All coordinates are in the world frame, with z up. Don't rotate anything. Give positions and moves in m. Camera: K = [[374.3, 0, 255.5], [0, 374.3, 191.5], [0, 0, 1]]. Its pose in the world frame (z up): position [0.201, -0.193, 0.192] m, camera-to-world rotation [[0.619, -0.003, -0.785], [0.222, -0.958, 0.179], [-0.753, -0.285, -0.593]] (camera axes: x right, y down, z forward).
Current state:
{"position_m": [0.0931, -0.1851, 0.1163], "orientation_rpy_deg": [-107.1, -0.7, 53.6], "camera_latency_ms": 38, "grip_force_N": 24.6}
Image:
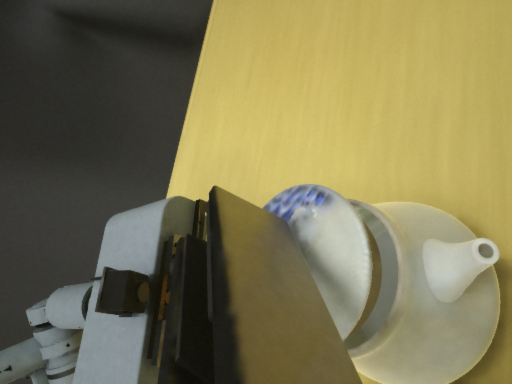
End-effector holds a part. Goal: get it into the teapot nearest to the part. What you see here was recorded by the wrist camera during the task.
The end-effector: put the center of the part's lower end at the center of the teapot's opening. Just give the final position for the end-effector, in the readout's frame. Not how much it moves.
[0.0941, -0.1850, 0.1124]
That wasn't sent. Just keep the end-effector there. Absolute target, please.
[0.0931, -0.1851, 0.1163]
